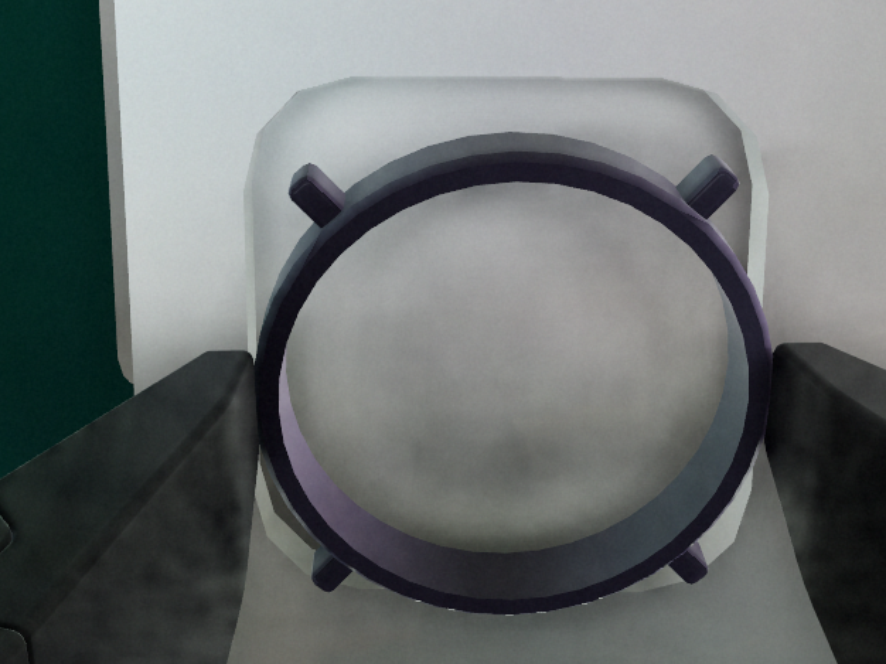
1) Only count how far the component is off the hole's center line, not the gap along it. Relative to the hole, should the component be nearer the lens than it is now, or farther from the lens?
Nearer

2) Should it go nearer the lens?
Yes

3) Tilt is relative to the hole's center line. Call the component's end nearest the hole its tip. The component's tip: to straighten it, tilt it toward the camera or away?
Away, by 11°.

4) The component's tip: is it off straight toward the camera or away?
Toward, by 11°.
